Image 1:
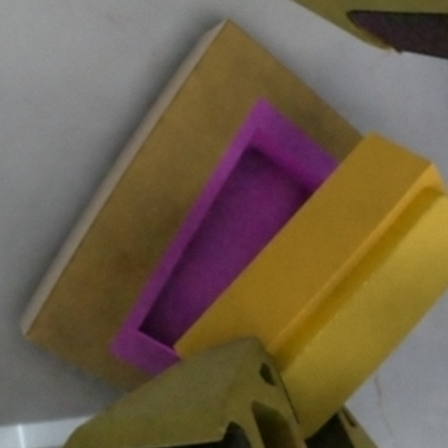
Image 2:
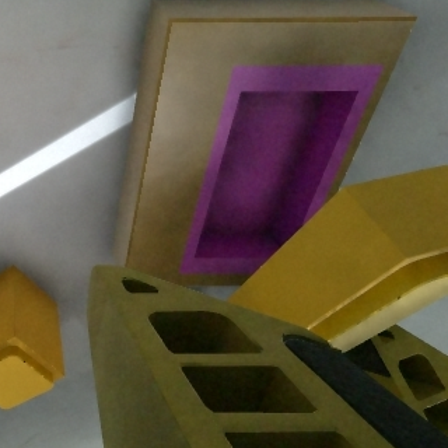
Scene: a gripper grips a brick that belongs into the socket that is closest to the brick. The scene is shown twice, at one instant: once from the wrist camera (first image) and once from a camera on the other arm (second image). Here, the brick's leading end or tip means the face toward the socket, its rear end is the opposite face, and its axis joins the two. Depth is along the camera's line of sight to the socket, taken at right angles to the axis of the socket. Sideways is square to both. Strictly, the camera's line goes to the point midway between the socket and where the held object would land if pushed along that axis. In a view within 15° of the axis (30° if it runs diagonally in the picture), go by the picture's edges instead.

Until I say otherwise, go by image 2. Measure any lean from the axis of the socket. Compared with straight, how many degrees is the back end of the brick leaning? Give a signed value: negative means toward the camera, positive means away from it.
+25°
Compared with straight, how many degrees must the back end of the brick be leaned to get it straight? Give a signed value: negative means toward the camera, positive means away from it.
-25°
